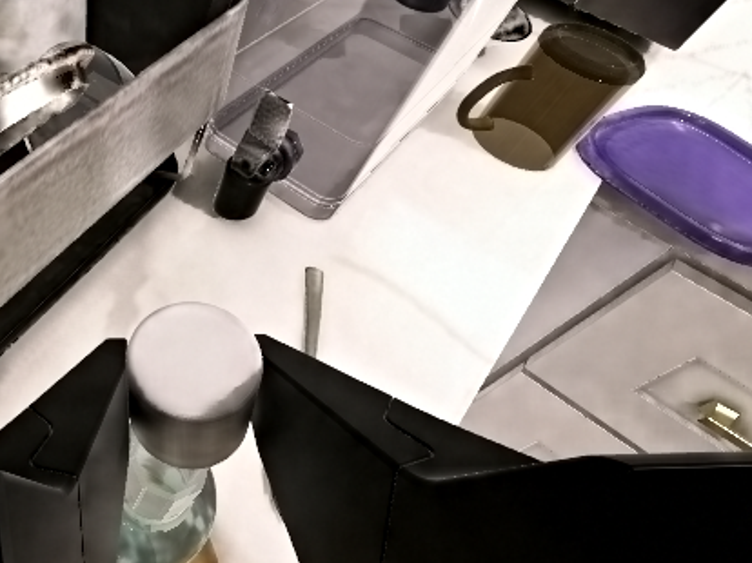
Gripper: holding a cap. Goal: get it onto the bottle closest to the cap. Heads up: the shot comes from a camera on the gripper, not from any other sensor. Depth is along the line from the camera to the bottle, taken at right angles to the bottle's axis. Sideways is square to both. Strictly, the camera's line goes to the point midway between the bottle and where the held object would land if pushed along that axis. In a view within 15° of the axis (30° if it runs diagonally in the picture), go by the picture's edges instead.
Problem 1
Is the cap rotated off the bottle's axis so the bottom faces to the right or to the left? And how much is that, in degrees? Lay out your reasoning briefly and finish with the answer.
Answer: Bottom at [188, 410]
20 mm back along its center line: [193, 358]
If it were straight, that would be at [214, 361]
The difference has a component of 19.9 px to the left
At about 6.21 px/mm, that's 19.9 / 6.21 = 3.2 mm
Its tail end leans asin(3.2 / 20) = 9° that way, so its bottom points to the right
=> right, 9°
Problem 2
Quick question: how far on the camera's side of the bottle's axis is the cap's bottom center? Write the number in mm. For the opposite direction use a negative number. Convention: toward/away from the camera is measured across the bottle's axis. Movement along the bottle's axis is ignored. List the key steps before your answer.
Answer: Bottom at [188, 410], bottle at [170, 457]
Gap along the axis ≈ 18.9 mm
Pushed straight on, it lands at [170, 444]
Its miss has a component of 11.2 px further from the camera
Scale that way ≈ 4.38 px/mm
Offset = 11.2 / 4.38 = 2.6 mm
=> -2.6
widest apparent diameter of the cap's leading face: 121 px
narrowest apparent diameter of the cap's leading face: 111 px
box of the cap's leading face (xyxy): [128, 357, 248, 470]
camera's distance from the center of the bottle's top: 12.7 cm
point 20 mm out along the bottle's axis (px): [190, 422]
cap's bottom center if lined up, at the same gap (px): [189, 424]
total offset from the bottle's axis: 2.9 mm
